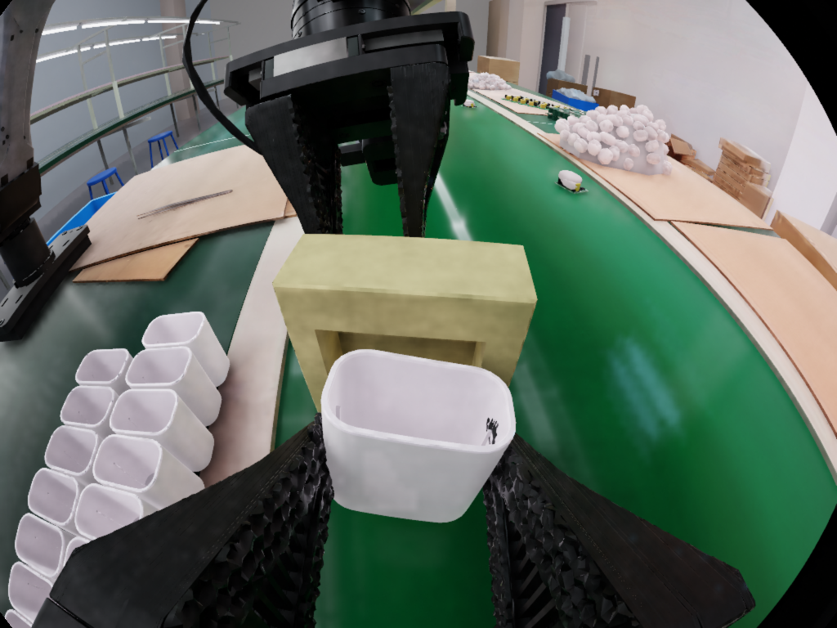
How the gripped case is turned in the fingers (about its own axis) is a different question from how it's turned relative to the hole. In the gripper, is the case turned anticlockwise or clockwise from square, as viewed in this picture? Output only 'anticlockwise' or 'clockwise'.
clockwise
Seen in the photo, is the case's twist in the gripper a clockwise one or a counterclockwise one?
It's a clockwise twist.
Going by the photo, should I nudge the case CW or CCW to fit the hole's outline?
Nudge it 7.7° CCW.
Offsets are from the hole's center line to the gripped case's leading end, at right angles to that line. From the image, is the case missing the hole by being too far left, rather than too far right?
No
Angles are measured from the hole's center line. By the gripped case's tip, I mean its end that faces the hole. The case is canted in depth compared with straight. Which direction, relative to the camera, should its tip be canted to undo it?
Toward the camera
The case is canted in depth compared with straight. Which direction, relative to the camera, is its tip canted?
Away from the camera
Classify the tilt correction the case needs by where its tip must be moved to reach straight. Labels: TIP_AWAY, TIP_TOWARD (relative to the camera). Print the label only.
TIP_TOWARD
